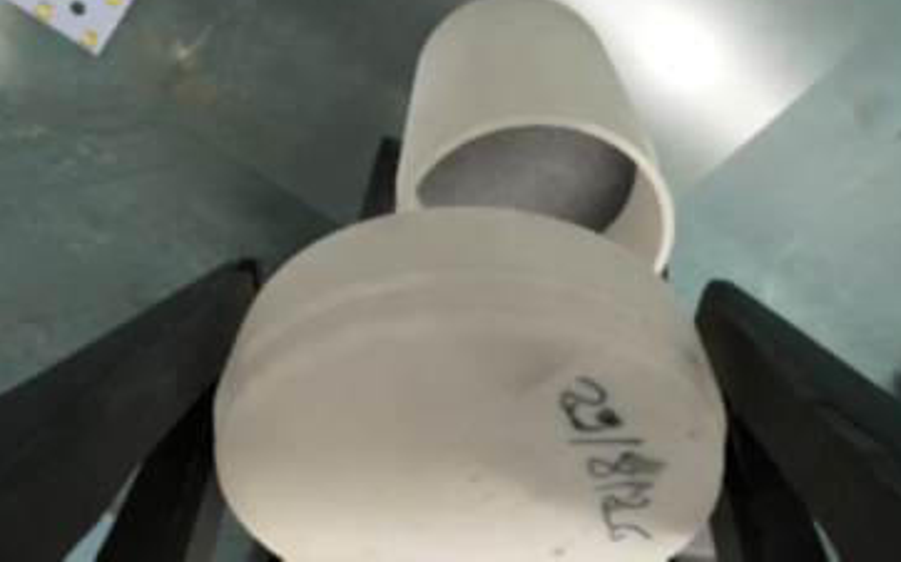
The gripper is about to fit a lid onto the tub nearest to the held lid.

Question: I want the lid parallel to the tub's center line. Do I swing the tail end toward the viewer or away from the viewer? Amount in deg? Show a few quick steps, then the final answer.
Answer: If it were straight, the lid would be seen about 49° from end-on
It's seen about 54° from end-on
Its tail end leans 54 - 49 = 5° away from the viewer, so its leading end points toward the viewer
So: 5° toward
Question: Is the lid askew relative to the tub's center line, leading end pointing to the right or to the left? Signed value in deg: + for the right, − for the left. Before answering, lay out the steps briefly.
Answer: Leading end at [468, 375]
10 mm back along its center line: [467, 446]
If it were straight, that would be at [468, 442]
The difference has a component of 1.4 px to the left
At about 7.97 px/mm, that's 1.4 / 7.97 = 0.2 mm
Its tail end leans asin(0.2 / 10) = 1° that way, so its leading end points to the right
So: 1
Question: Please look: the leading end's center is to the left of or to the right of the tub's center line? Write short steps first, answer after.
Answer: Leading end at [468, 375], tub at [533, 237]
Gap along the axis ≈ 36.3 mm
Pushed straight on, it lands at [467, 214]
Its miss has a component of 63.5 px to the left
Scale that way ≈ 5.3 px/mm
Offset = 63.5 / 5.3 = 12.0 mm
So: left
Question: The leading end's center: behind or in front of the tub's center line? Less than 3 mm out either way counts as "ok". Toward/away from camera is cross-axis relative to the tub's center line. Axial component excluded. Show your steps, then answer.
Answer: Leading end at [468, 375], tub at [533, 237]
Gap along the axis ≈ 36.3 mm
Pushed straight on, it lands at [467, 214]
Its miss has a component of 27.1 px toward the viewer
Scale that way ≈ 4.29 px/mm
Offset = 27.1 / 4.29 = 6.3 mm
So: in front
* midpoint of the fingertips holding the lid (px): [473, 306]
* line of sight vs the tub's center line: 39°
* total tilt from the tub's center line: 5°
